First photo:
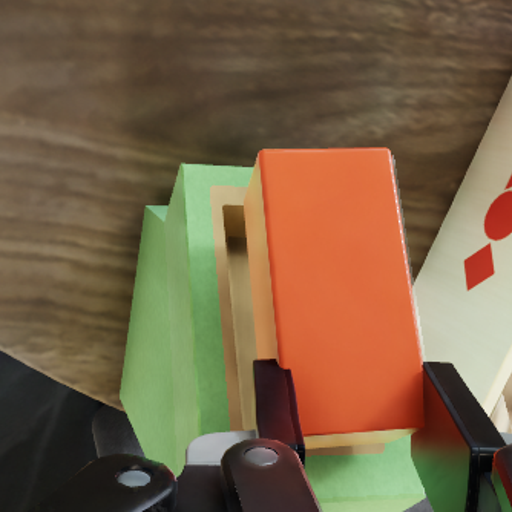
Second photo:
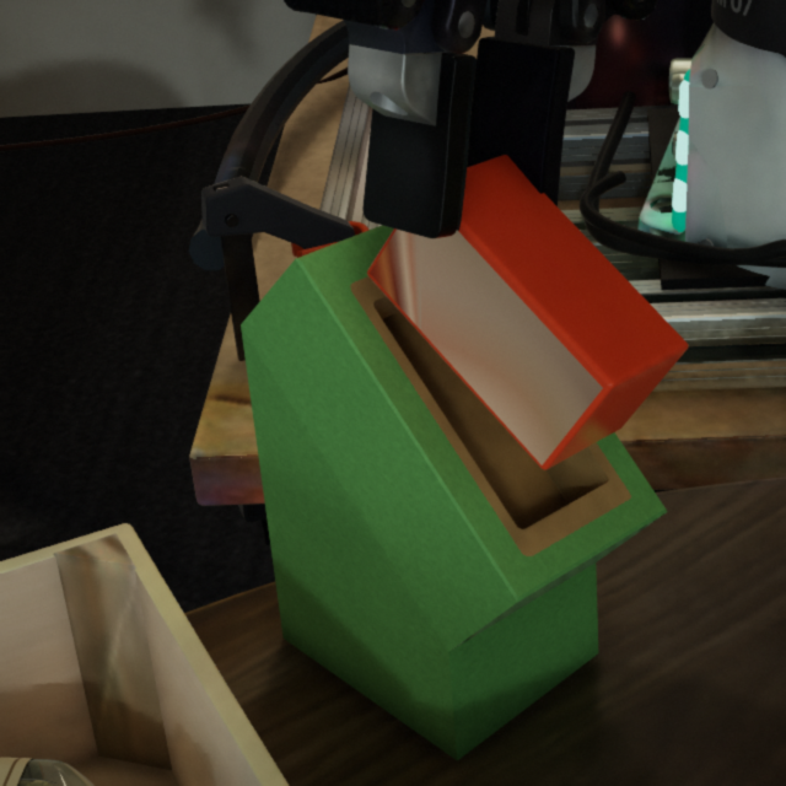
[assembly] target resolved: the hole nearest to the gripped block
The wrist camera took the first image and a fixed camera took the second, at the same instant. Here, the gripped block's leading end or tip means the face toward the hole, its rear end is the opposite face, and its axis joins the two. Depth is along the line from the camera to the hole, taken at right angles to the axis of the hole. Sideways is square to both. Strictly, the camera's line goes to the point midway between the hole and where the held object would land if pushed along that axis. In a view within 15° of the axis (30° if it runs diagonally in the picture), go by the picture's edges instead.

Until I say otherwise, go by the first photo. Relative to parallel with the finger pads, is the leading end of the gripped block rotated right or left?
left

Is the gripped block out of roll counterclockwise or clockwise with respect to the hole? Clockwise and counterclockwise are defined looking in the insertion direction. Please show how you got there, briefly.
Across its leading end, its midline runs from x=301, y=198 to x=329, y=447
Matched to the hole, that would run from x=304, y=198 to x=325, y=447
So it's rolled about 2° counterclockwise
Answer: counterclockwise

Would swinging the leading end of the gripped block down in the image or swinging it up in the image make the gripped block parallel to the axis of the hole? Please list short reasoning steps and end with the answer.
Leading end at x=314, y=316
20 mm back along its center line: x=335, y=294
If it were straight, that would be at x=341, y=277
The difference has a component of 16.1 px down in the image
At about 4.18 px/mm, that's 16.1 / 4.18 = 3.9 mm
Its rear end leans asin(3.9 / 20) = 11° that way, so its leading end points up in the image
Answer: down

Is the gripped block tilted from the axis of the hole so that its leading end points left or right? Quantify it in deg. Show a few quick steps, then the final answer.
Leading end at x=314, y=316
20 mm back along its center line: x=335, y=294
If it were straight, that would be at x=341, y=277
The difference has a component of 6.8 px left
At about 4.5 px/mm, that's 6.8 / 4.5 = 1.5 mm
Its rear end leans asin(1.5 / 20) = 4° that way, so its leading end points right
Answer: 4° right

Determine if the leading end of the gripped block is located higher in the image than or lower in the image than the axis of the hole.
lower

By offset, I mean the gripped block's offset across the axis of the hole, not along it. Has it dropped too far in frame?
Yes

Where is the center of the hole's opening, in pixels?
x=292, y=310

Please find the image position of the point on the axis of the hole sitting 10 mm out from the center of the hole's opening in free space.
x=303, y=292

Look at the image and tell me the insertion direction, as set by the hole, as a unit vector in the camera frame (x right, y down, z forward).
[-0.23, 0.50, 0.84]

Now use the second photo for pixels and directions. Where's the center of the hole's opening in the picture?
x=492, y=392

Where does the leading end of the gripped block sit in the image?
x=492, y=352

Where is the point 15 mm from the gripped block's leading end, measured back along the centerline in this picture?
x=524, y=307

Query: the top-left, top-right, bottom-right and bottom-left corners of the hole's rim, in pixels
x=371, y=302, x=465, y=262, x=610, y=480, x=520, y=531

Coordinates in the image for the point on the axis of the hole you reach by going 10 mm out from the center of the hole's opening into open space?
x=514, y=371

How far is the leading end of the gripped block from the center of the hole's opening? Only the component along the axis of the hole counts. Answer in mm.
9.8 mm

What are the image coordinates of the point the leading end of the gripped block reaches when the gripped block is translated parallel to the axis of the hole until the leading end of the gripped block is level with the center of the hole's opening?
x=471, y=372

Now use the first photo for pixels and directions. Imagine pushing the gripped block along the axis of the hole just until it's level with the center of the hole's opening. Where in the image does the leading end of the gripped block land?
x=302, y=333
